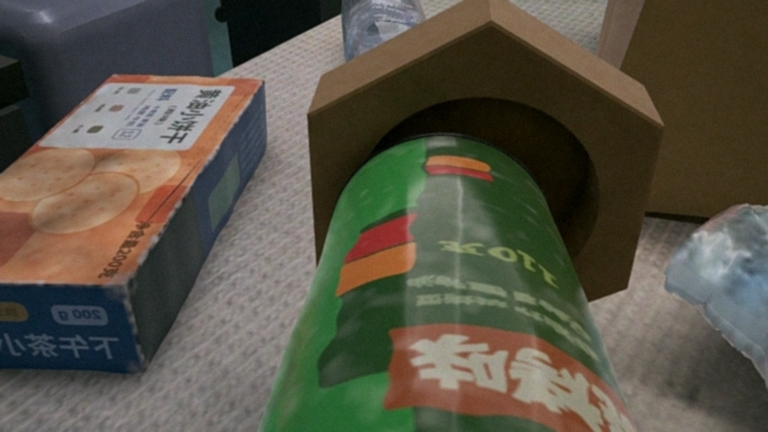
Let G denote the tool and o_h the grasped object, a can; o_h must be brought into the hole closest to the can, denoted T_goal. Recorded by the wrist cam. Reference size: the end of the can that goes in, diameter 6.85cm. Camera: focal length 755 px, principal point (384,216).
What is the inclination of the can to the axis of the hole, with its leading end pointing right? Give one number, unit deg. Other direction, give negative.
-1
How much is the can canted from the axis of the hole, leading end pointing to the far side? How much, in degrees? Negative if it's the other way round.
11
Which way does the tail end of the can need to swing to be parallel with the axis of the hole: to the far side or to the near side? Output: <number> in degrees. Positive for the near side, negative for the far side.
-11
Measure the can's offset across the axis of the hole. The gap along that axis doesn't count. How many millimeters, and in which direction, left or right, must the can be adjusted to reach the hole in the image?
11.0 mm, right
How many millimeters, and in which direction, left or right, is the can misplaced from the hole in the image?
11.0 mm, left
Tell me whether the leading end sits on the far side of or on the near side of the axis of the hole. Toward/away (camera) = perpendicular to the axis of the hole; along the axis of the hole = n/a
Far side
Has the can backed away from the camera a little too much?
Yes
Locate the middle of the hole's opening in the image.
(476,207)
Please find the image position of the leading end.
(440,240)
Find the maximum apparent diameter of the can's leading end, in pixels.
224 px
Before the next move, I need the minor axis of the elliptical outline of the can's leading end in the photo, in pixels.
203 px
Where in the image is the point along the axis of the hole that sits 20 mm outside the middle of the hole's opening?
(478,245)
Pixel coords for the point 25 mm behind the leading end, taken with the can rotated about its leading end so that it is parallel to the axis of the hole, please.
(439,292)
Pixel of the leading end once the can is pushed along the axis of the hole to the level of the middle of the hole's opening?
(441,225)
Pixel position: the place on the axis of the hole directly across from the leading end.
(477,222)
